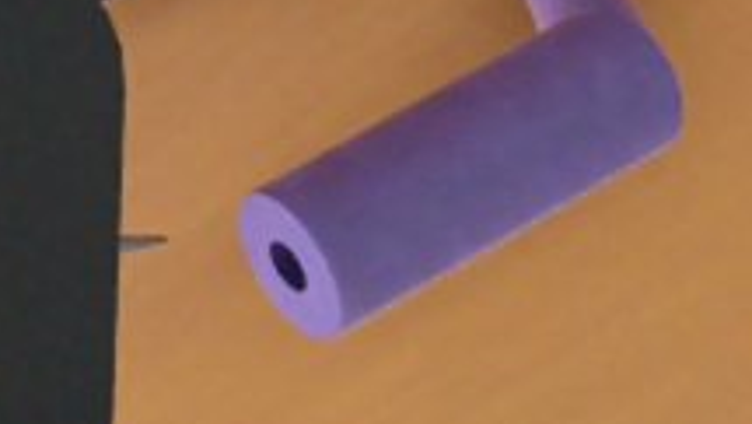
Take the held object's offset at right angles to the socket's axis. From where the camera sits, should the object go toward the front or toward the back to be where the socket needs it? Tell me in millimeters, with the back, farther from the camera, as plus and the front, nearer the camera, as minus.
-6 mm
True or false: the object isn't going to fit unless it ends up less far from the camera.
True
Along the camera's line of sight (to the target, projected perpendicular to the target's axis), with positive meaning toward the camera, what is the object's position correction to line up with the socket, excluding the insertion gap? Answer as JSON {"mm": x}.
{"mm": 6}
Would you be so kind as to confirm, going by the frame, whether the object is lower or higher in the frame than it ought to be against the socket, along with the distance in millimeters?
Higher, 9 mm
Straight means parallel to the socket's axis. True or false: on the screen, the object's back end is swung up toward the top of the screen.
True
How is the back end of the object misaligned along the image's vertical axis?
Tilted up
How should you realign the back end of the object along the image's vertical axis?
Tilt it down
